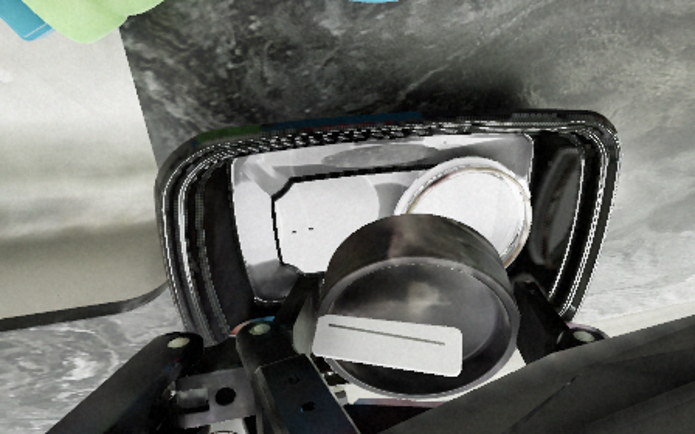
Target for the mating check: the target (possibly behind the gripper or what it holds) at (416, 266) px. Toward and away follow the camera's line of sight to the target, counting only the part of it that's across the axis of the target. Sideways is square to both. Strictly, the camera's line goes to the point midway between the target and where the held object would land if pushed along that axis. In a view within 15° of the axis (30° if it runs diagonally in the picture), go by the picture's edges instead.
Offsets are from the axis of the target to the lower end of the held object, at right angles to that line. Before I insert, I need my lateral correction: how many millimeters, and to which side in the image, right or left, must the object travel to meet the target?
4.8 mm, right
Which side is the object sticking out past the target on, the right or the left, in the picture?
left
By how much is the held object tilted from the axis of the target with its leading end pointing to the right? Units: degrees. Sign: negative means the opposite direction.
16
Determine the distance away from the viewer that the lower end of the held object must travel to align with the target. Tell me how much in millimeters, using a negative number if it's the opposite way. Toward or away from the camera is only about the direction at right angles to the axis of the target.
16.5
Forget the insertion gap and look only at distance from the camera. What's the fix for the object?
Move it away from the camera.
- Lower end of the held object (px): [415, 287]
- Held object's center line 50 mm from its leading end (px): [418, 398]
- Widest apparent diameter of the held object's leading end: 181 px
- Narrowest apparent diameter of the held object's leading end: 136 px
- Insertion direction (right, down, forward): [-0.25, -0.44, 0.86]
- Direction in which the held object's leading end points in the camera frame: [0.02, -0.50, 0.87]
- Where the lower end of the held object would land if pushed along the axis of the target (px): [396, 246]
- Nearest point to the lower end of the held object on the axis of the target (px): [437, 308]
